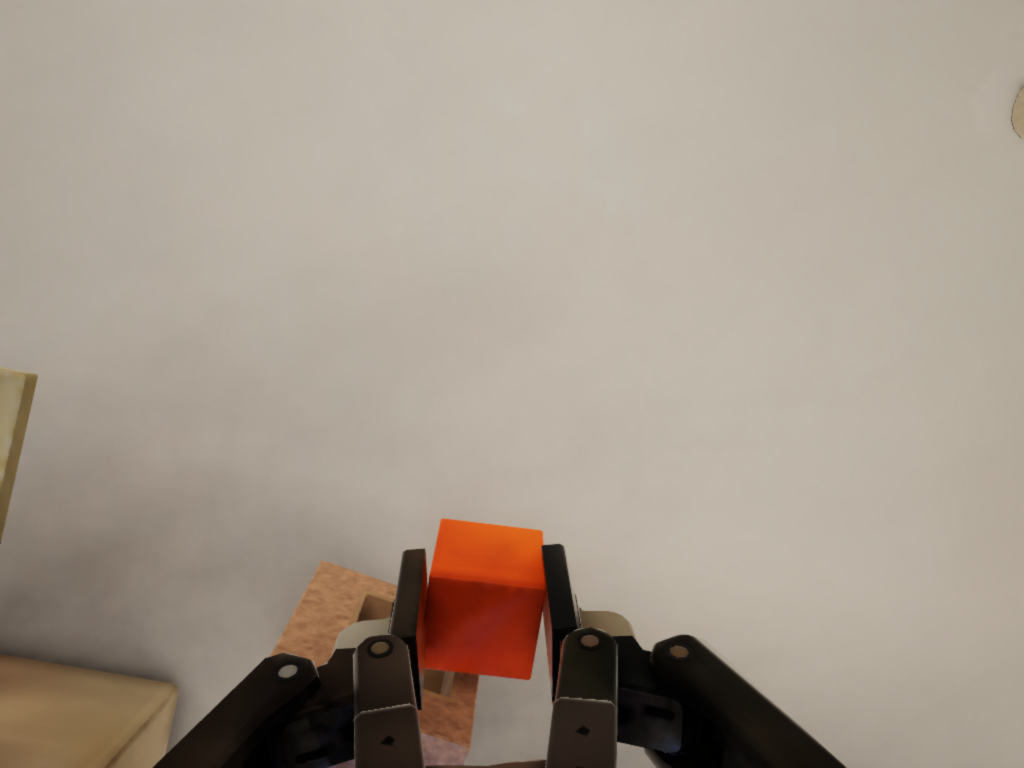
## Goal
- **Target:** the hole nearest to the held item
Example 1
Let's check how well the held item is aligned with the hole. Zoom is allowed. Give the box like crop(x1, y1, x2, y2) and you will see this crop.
crop(240, 308, 700, 768)
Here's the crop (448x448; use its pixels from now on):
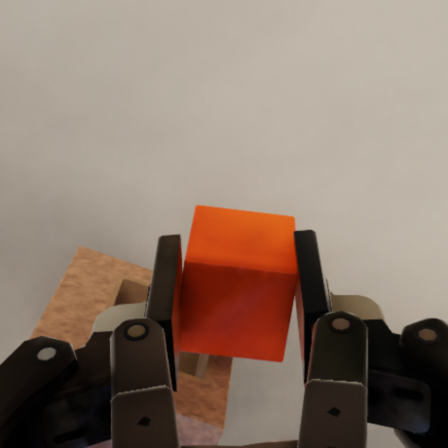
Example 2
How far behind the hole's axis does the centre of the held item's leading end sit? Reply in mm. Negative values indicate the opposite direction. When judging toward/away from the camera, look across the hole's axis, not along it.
-5.0
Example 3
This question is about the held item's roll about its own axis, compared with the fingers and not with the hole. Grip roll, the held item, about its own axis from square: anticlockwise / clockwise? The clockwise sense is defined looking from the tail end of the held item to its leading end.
Clockwise
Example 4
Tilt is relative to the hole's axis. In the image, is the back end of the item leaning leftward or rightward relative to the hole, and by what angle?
Leftward, 12°
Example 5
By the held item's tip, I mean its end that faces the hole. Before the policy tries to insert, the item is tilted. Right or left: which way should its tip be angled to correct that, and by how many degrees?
Left, 12 degrees
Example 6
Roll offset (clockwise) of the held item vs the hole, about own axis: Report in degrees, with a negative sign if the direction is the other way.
-2
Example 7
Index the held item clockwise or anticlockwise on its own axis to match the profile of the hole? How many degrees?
Clockwise, 2 degrees
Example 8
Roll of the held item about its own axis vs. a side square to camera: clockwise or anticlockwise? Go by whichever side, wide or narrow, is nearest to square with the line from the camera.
Anticlockwise
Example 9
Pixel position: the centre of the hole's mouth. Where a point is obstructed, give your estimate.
(161, 325)
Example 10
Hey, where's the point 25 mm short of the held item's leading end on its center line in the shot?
(242, 248)
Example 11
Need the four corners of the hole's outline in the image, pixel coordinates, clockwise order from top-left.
(123, 278), (217, 309), (204, 379), (97, 344)
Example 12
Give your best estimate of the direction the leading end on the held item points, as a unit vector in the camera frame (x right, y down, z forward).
[-0.13, 0.94, 0.32]
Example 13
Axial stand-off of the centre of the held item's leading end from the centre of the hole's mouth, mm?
14.3 mm
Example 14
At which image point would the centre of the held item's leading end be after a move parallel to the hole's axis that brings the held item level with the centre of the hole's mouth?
(215, 360)
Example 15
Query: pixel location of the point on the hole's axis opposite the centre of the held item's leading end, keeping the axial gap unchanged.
(176, 288)
